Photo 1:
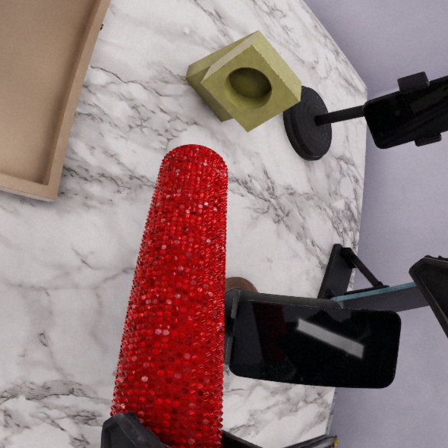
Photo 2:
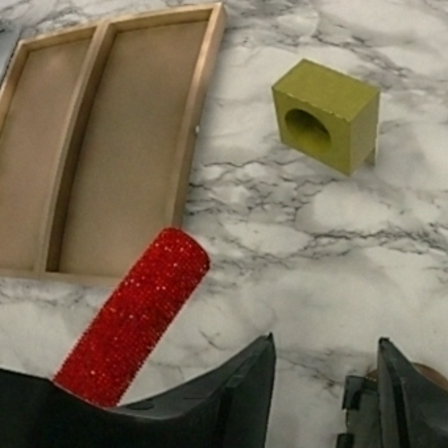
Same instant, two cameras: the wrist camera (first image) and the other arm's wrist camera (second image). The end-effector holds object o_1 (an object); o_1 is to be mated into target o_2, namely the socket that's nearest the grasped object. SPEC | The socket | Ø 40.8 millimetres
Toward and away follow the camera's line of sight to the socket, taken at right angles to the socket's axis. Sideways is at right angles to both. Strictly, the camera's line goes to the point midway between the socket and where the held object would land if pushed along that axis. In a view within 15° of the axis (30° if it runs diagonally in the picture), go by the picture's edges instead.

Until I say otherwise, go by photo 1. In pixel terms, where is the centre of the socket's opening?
(247, 89)

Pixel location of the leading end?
(194, 168)

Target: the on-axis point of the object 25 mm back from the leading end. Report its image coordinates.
(190, 199)

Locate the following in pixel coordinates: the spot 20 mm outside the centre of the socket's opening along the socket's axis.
(243, 101)

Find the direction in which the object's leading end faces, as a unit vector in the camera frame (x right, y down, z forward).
[-0.01, -0.66, 0.75]

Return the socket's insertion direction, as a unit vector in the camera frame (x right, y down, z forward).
[0.17, -0.66, 0.73]

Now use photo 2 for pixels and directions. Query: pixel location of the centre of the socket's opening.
(307, 131)

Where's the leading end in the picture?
(187, 247)

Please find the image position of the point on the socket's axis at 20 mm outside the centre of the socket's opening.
(290, 150)

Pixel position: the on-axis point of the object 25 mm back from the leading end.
(164, 277)

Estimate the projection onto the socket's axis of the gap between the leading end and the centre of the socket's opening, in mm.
112.2

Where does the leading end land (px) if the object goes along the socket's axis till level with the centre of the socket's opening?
(292, 129)

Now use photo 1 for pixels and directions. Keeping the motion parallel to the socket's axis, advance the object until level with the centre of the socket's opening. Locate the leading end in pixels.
(232, 80)

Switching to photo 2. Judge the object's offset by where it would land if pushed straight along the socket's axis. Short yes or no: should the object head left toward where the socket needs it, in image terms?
No

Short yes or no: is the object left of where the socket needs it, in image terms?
Yes

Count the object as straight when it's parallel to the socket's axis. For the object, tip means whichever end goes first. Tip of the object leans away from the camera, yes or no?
Yes

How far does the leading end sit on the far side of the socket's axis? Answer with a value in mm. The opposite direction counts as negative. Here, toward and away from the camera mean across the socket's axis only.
+11.6

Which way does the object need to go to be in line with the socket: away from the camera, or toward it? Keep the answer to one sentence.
It needs to go toward the camera.

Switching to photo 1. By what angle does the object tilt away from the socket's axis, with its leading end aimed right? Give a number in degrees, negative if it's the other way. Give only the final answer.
-10

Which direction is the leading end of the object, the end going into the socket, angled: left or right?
left
